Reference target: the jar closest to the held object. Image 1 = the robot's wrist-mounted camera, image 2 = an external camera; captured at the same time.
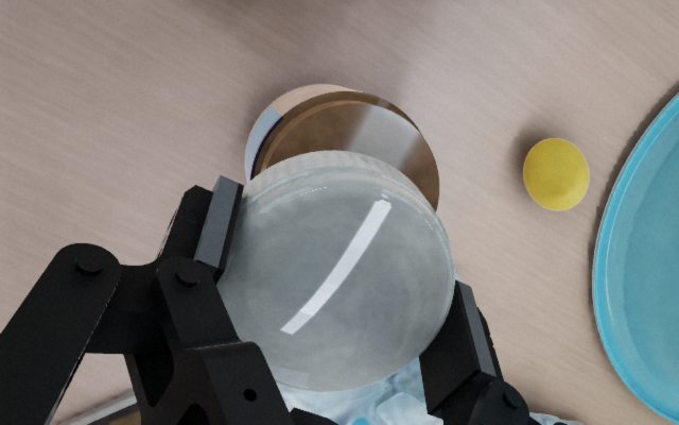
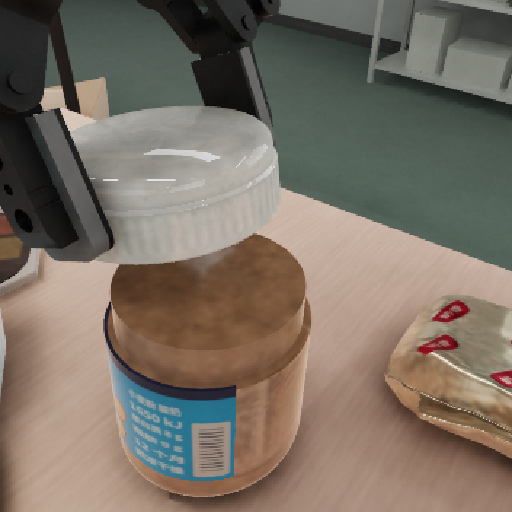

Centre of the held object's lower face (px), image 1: (328, 258)
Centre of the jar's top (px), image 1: (353, 196)
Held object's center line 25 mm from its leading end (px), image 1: (338, 301)
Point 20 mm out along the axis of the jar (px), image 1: (367, 211)
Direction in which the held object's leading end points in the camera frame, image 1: [-0.13, -0.40, 0.91]
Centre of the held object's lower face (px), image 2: (173, 206)
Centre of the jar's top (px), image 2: (211, 279)
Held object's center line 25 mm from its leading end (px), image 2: (159, 132)
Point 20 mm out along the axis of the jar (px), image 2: (211, 228)
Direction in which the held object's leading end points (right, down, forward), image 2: [0.04, 0.88, 0.47]
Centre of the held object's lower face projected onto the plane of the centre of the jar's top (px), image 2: (175, 253)
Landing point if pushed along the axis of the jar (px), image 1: (318, 239)
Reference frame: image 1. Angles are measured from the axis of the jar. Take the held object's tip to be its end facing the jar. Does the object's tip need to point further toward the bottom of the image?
Yes
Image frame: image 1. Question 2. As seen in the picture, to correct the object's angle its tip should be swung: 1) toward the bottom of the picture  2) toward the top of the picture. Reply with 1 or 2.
1
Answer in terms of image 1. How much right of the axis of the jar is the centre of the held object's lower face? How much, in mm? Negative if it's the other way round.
-12.2
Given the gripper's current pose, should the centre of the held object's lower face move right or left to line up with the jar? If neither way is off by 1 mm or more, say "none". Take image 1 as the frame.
Right
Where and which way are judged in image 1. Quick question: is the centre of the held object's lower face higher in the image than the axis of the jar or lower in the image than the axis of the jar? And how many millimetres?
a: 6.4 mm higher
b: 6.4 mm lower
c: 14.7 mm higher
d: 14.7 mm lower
d
